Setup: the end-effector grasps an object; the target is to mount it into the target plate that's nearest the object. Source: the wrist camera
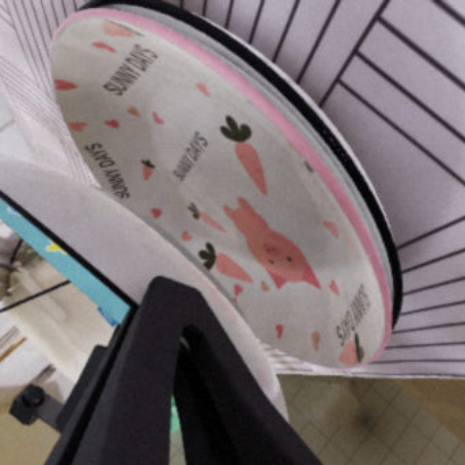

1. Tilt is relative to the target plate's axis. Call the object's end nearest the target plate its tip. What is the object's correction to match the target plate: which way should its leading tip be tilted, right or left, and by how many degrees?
Right, 3 degrees
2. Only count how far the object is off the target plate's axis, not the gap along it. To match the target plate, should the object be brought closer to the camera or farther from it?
Closer
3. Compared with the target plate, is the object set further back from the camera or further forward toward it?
Further back
